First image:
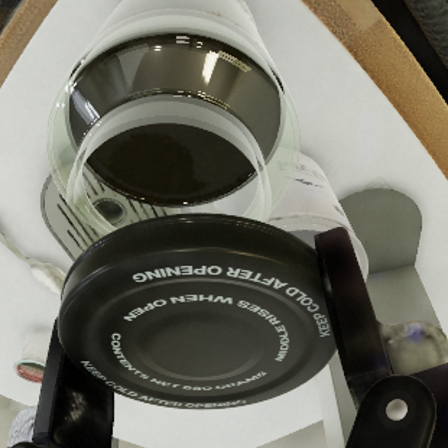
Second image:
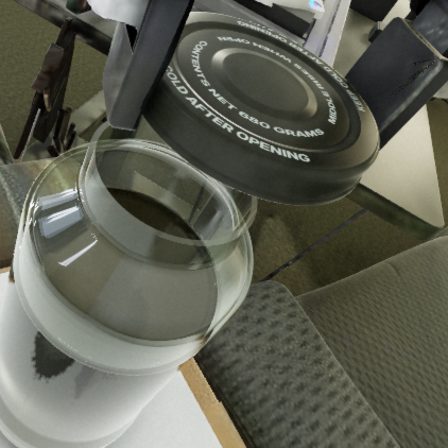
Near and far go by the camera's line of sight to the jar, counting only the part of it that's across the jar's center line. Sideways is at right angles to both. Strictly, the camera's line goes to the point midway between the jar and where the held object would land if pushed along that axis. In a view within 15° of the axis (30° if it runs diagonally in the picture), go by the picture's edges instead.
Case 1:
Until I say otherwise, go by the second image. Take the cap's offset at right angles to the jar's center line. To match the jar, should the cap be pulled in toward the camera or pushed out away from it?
Pushed out

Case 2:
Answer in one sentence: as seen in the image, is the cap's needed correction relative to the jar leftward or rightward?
Its needed correction is leftward.

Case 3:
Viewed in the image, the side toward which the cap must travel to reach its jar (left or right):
Left

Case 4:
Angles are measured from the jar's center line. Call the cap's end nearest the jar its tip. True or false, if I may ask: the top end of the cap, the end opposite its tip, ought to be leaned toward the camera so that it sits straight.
False

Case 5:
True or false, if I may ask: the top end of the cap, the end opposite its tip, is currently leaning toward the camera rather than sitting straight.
True

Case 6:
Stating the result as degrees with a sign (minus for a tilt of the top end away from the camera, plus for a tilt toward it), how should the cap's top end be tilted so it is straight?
-2°
